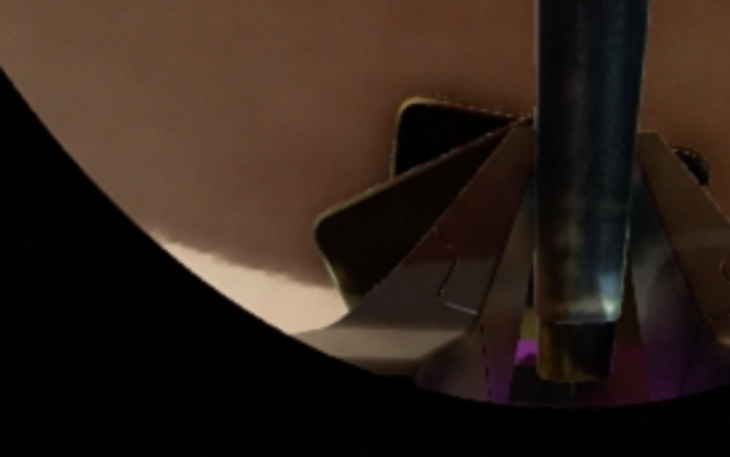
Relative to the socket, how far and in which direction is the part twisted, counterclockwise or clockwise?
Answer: It's twisted 5° counterclockwise.
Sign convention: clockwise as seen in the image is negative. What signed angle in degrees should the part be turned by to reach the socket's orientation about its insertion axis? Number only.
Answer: -5
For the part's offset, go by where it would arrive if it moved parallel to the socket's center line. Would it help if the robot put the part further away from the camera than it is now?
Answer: No
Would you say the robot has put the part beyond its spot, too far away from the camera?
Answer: Yes
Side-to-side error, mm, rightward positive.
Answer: 8.8 mm
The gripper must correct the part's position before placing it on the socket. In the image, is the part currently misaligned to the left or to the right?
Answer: To the right
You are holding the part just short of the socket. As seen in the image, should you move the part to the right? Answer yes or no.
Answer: No
